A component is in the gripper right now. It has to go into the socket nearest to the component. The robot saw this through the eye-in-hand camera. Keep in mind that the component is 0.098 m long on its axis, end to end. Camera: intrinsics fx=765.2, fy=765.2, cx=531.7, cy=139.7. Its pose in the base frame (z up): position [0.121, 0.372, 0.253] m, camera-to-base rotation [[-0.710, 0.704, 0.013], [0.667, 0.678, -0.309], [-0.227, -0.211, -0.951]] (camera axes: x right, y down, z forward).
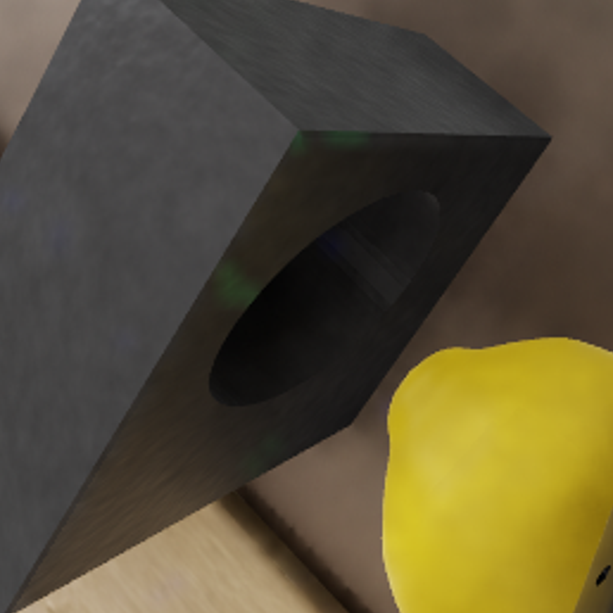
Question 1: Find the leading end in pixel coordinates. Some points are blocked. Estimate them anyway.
x=410, y=370
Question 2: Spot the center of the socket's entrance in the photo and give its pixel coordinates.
x=337, y=300
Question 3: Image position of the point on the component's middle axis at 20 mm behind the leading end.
x=483, y=445
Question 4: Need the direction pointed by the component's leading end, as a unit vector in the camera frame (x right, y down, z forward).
[-0.72, -0.67, 0.15]
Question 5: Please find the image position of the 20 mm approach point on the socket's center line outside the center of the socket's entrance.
x=395, y=358
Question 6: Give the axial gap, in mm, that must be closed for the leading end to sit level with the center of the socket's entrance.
30.4 mm
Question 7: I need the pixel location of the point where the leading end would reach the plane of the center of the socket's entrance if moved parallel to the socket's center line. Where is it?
x=310, y=269
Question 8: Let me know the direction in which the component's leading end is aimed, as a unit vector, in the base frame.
[0.04, -0.99, 0.16]
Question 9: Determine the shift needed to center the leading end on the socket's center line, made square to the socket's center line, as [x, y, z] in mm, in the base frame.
[7.9, 0.8, -22.9]
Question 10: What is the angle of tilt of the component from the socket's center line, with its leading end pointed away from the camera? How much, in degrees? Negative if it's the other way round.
-10
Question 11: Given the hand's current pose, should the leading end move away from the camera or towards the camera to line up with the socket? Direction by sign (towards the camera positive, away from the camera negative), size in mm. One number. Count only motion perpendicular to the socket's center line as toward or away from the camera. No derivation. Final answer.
-24.3
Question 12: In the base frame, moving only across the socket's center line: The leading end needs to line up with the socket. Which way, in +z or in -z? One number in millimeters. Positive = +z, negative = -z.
-22.9
